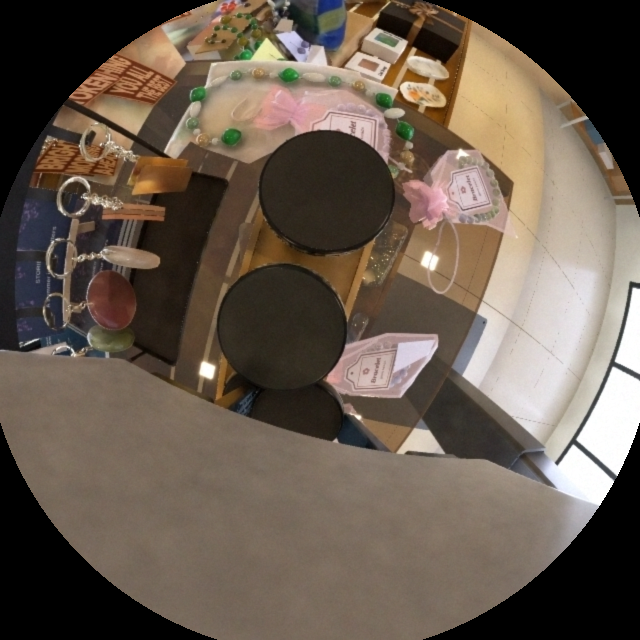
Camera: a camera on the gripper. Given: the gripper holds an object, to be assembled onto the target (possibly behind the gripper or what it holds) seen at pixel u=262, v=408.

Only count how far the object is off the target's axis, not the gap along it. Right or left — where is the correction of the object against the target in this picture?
Left

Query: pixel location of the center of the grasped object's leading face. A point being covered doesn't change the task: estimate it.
(297, 412)

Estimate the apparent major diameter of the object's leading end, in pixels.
92

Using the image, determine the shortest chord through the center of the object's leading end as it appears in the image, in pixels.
74

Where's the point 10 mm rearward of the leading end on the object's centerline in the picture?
(296, 420)

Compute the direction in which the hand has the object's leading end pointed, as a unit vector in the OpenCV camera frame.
[0.01, -0.20, 0.98]

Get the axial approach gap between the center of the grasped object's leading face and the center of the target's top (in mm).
4

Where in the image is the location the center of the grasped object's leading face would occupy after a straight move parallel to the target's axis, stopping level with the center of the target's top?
(297, 409)
